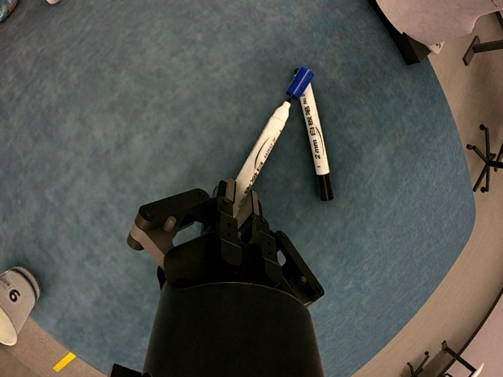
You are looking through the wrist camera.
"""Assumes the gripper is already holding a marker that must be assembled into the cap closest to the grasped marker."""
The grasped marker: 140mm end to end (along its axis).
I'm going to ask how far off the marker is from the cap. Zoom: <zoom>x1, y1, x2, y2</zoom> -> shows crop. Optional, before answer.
<zoom>230, 60, 330, 160</zoom>
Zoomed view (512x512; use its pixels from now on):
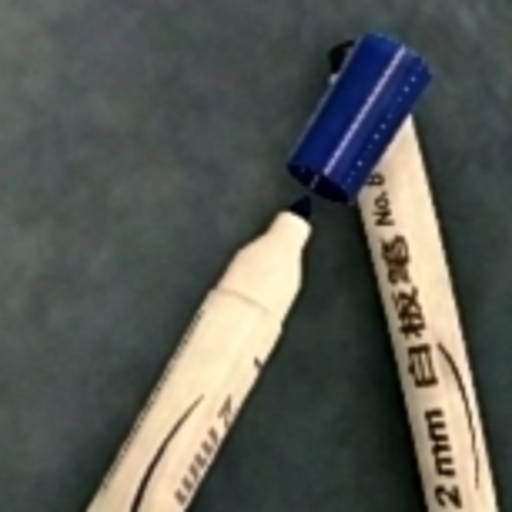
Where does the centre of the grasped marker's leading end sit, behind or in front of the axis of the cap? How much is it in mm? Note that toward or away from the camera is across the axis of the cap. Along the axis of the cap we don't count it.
Unclear from this view: probably between 6.0 mm in front and 5.0 mm behind. I'd look again from closer, or from another side.
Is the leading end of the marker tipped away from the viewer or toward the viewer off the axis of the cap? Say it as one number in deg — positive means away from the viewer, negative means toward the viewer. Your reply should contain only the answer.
12
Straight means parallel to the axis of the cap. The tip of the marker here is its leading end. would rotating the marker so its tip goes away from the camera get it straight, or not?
no
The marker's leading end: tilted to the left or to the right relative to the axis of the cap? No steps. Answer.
left
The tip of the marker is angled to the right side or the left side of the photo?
It is angled to the left side.
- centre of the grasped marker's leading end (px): (307, 198)
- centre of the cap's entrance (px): (318, 183)
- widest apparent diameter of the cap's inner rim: 69 px
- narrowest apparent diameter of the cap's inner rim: 18 px
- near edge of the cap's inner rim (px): (323, 176)
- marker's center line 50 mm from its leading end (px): (184, 422)
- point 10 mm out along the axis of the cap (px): (292, 227)
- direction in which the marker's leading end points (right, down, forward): [0.48, -0.88, 0.06]
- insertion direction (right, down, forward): [0.51, -0.85, -0.15]
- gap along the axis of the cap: 4.0 mm
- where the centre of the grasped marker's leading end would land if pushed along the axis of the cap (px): (318, 181)
